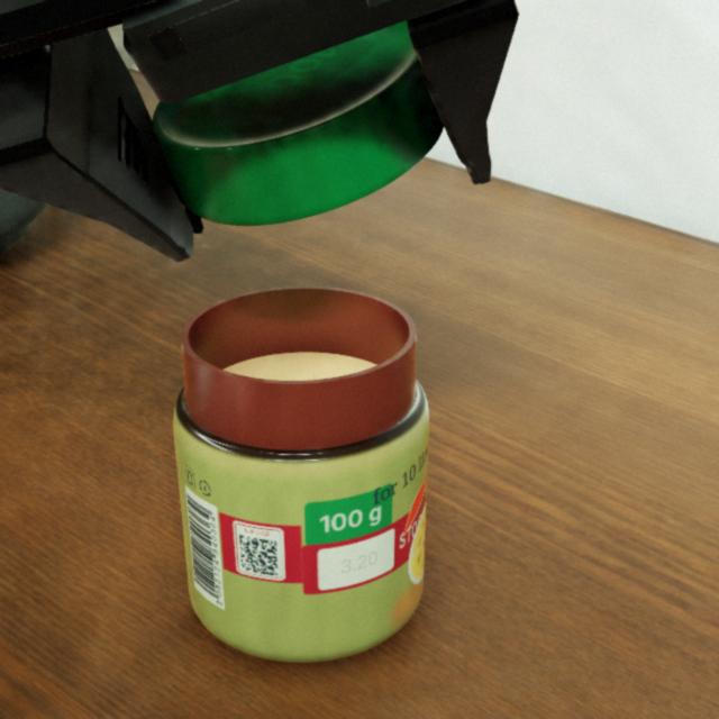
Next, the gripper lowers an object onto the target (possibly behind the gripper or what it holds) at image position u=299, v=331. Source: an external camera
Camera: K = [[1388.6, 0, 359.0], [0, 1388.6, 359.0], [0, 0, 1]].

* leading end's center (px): [312, 150]
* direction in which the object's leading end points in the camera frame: [0.28, 0.79, 0.55]
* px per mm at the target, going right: 4.0
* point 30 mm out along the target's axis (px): [295, 218]
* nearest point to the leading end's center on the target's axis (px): [294, 158]
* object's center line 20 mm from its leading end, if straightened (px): [310, 68]
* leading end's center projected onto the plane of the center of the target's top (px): [316, 321]
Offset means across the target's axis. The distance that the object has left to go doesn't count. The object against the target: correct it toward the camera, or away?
toward the camera
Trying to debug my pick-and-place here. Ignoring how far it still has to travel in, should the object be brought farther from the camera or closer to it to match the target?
Closer
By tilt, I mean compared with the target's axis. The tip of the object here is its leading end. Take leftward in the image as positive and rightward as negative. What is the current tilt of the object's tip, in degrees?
-16.3°
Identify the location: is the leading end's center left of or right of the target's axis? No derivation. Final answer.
right
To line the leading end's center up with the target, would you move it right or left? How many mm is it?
left, 4.4 mm
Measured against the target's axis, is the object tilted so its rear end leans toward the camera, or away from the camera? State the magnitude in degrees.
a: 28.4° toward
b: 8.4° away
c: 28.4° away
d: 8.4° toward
d
